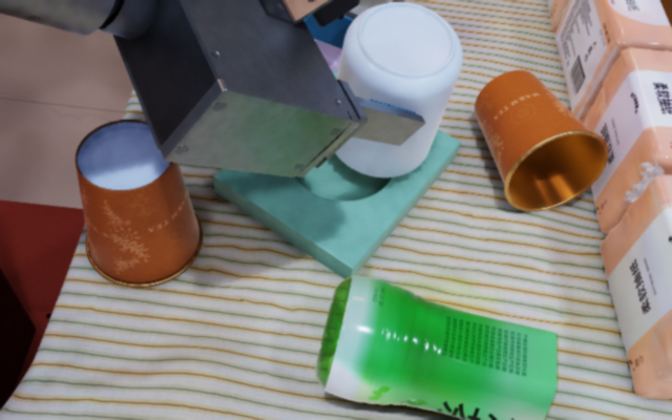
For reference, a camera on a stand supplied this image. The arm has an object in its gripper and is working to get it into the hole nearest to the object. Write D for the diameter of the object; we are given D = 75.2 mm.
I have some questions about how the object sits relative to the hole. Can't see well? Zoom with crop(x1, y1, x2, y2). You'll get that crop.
crop(260, 0, 580, 320)
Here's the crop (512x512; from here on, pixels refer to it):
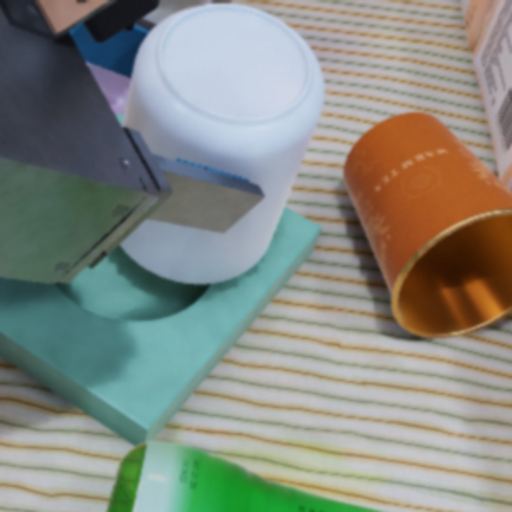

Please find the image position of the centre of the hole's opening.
x=129, y=251

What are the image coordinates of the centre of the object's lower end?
x=190, y=213

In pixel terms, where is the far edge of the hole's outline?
x=142, y=190

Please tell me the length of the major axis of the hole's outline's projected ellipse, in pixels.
175

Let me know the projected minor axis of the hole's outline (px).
131

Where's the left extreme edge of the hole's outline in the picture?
x=44, y=236

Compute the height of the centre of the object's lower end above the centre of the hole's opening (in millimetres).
10.8

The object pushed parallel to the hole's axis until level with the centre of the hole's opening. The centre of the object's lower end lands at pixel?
x=187, y=230

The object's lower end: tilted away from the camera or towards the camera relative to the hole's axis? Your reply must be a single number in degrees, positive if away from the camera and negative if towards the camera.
7

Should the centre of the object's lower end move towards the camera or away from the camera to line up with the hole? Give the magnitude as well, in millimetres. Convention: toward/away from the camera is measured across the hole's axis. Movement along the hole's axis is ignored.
19.3 mm towards

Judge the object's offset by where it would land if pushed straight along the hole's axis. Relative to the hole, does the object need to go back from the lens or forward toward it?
Forward toward the lens, 19.3 mm.

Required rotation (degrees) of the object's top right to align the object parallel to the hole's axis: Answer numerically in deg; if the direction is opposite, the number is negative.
-2

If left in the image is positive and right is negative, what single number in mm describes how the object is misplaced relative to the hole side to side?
-23.5 mm

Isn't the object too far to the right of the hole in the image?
Yes
